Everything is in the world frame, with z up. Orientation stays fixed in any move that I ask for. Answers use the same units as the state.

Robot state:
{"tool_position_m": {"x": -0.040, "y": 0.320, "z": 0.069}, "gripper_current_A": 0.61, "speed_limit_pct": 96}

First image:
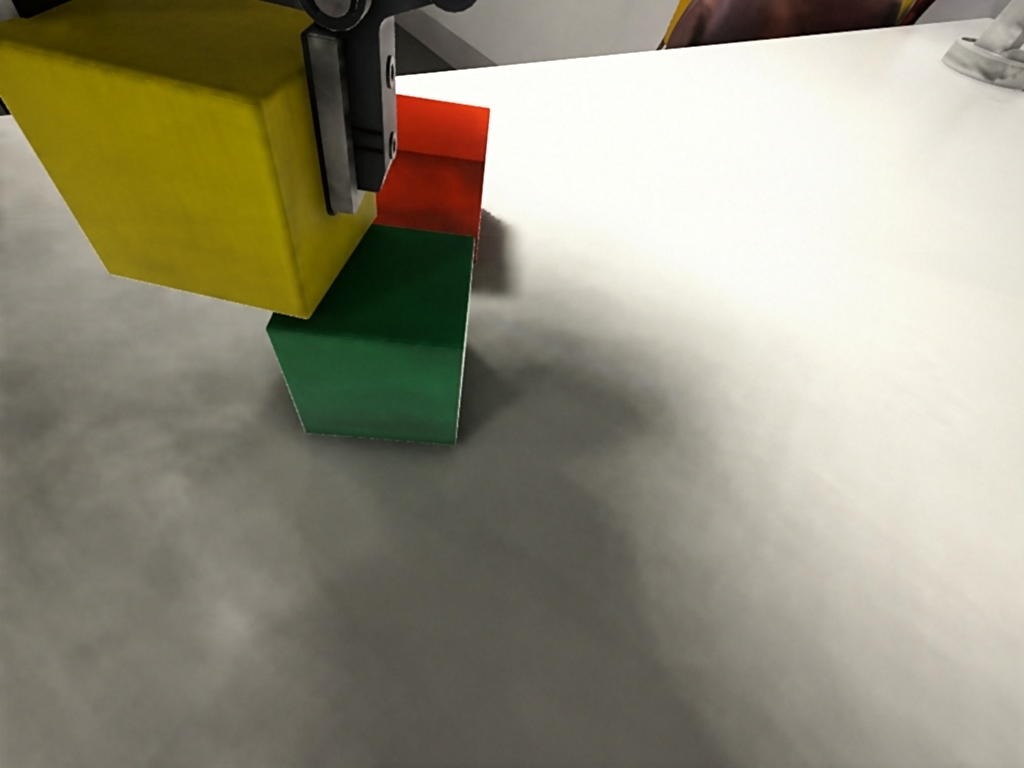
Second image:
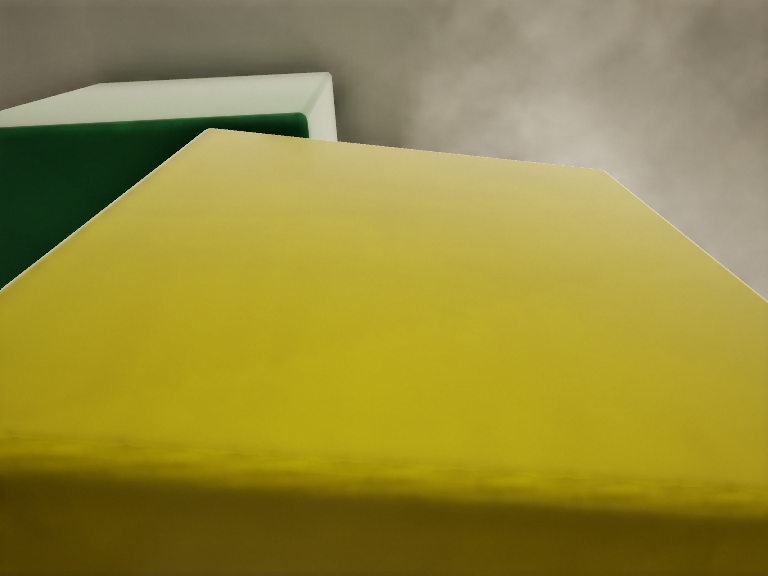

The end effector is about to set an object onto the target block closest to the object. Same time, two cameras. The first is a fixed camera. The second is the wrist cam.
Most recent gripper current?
0.61 A
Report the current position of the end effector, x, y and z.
{"x": -0.040, "y": 0.320, "z": 0.069}
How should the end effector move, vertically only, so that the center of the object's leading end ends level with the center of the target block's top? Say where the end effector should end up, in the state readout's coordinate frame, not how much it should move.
{"x": -0.040, "y": 0.320, "z": 0.065}
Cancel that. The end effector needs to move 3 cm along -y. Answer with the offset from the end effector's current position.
{"x": 0.000, "y": -0.030, "z": 0.000}
